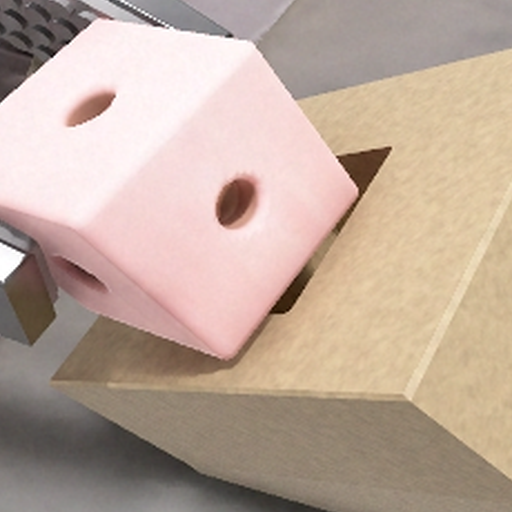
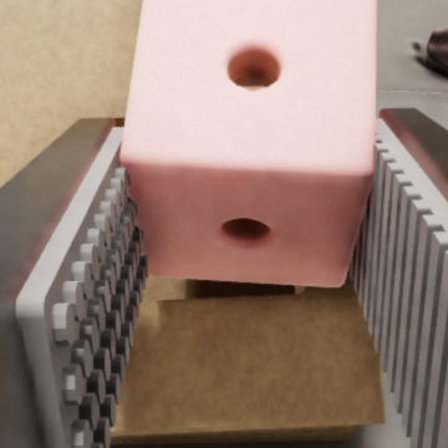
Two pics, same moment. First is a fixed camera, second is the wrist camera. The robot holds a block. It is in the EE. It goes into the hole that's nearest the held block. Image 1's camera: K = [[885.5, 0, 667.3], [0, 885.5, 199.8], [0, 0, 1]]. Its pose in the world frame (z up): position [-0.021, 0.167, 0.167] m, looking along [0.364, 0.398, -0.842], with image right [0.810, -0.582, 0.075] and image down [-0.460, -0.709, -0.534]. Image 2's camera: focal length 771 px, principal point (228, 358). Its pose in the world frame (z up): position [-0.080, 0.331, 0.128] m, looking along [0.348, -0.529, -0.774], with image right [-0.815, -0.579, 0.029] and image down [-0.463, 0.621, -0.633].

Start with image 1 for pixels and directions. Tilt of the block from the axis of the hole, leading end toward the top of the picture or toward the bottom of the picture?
Down
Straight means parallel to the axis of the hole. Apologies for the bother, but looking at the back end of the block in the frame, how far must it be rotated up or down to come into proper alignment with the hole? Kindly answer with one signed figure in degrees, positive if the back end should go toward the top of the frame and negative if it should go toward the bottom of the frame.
-6°
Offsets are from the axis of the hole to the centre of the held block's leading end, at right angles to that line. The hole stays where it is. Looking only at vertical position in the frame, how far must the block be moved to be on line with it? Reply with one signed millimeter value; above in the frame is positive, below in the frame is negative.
+7 mm
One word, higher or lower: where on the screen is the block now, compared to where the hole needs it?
lower
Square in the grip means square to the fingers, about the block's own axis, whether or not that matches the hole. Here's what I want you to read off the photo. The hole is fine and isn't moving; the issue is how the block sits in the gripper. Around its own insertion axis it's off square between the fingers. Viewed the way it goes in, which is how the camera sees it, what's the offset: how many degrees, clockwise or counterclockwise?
5 degrees clockwise
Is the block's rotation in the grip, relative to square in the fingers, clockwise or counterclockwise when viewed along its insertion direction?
Clockwise
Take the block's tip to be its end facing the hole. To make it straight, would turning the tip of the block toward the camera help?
Yes
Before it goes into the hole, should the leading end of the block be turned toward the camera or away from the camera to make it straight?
toward
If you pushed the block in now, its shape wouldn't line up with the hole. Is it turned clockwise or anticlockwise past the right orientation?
It's turned clockwise past it.
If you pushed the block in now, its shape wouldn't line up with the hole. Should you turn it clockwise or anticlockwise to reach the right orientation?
Turn it anticlockwise.
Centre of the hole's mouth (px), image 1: (279, 231)
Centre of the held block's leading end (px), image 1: (228, 251)
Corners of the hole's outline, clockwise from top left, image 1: (273, 167), (394, 145), (288, 314), (163, 318)
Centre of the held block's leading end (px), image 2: (250, 200)
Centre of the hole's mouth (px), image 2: (206, 204)
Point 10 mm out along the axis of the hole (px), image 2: (204, 185)
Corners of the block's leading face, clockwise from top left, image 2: (166, 117), (347, 127), (343, 290), (146, 278)
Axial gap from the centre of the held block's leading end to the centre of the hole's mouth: 4 mm
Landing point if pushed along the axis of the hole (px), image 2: (250, 207)
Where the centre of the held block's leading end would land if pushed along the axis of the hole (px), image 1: (251, 269)
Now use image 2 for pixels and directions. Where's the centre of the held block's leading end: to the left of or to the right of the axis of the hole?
Right
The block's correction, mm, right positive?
-7 mm
